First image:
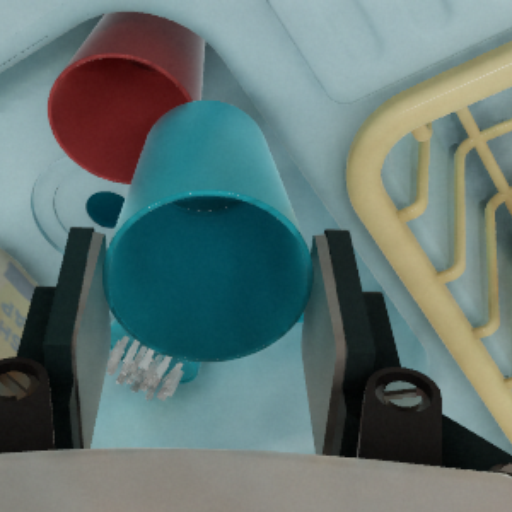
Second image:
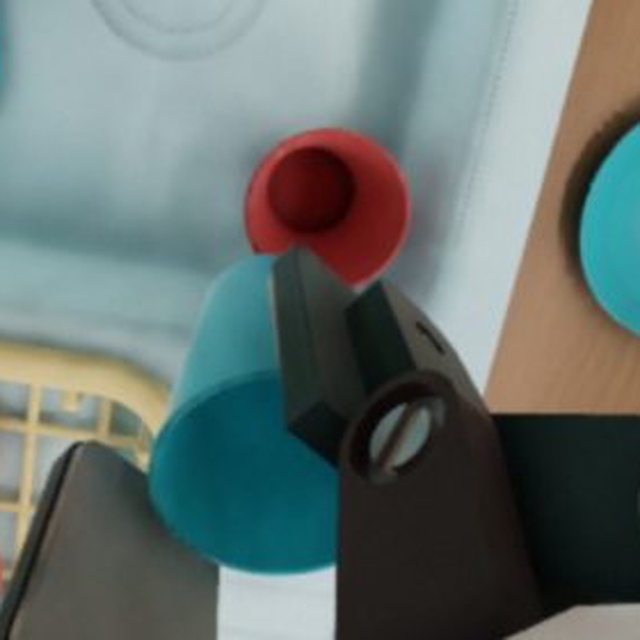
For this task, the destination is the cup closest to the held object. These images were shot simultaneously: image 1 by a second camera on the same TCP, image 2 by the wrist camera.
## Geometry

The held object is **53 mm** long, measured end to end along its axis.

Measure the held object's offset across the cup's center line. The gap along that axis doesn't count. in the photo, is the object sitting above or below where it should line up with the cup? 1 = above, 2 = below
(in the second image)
2
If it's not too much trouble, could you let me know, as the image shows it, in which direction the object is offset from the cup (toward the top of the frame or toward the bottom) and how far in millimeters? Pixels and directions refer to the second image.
Toward the bottom of the frame, 21 mm
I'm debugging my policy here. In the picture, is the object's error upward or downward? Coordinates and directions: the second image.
Downward
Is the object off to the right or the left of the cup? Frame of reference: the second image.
It's off to the left.
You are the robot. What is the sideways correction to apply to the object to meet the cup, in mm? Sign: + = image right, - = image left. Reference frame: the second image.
+14 mm
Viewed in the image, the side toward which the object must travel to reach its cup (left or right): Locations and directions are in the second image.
Right
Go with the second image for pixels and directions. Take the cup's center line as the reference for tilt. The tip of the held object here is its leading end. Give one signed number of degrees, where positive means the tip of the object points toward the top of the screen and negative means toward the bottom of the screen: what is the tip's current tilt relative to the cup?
12
